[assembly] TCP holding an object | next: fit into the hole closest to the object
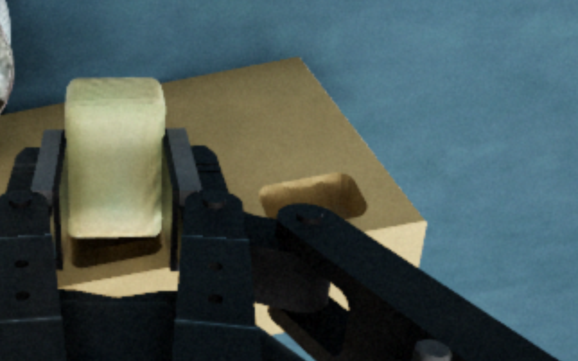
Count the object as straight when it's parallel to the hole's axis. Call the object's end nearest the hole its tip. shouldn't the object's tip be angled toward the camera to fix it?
no
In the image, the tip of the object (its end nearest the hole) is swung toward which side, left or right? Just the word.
left
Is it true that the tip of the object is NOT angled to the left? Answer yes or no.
no
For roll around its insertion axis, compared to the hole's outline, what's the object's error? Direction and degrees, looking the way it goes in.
Clockwise 7°
